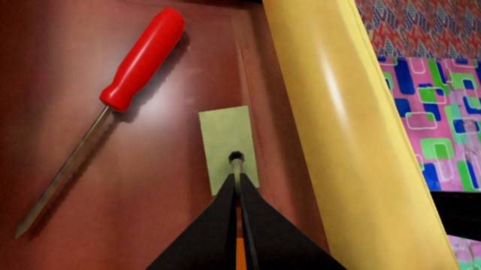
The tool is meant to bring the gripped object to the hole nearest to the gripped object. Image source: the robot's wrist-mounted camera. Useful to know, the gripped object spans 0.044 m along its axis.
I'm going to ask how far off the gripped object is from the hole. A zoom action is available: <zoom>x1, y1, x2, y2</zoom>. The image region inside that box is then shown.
<zoom>180, 110, 280, 210</zoom>
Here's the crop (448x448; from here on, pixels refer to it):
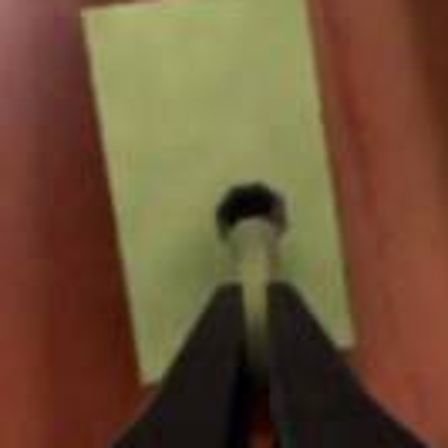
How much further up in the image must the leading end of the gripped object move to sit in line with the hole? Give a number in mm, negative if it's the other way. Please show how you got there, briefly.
Leading end at [253, 239], hole at [251, 218]
Gap along the axis ≈ 0.7 mm
Pushed straight in, it lands at [253, 238]
Its miss has a component of 19.8 px down in the image
Scale that way ≈ 6.61 px/mm
Offset = 19.8 / 6.61 = 3.0 mm
Answer: 3.0
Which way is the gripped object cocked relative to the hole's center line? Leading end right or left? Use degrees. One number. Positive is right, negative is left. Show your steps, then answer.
Leading end at [253, 239]
30 mm back along its center line: [256, 331]
If it were straight, that would be at [276, 294]
The difference has a component of 19.6 px left
At about 8.43 px/mm, that's 19.6 / 8.43 = 2.3 mm
Its tail end leans asin(2.3 / 30) = 4° that way, so its leading end points right
Answer: 4
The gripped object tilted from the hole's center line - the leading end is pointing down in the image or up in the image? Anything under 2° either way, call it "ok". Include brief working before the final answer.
Leading end at [253, 239]
30 mm back along its center line: [256, 331]
If it were straight, that would be at [276, 294]
The difference has a component of 37.5 px down in the image
At about 8.29 px/mm, that's 37.5 / 8.29 = 4.5 mm
Its tail end leans asin(4.5 / 30) = 9° that way, so its leading end points up in the image
Answer: up
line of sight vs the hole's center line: 12°
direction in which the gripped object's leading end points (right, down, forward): [-0.03, -0.23, 0.97]
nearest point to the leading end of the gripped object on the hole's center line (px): [252, 219]
